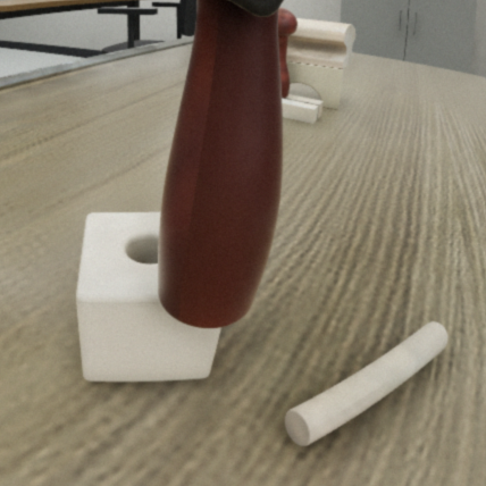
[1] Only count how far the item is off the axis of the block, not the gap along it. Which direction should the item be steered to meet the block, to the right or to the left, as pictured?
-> It should be steered to the left.

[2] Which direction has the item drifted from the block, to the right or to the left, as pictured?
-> It has drifted to the right.

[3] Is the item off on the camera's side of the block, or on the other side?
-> the camera's side

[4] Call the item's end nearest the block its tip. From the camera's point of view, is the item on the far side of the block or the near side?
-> The near side
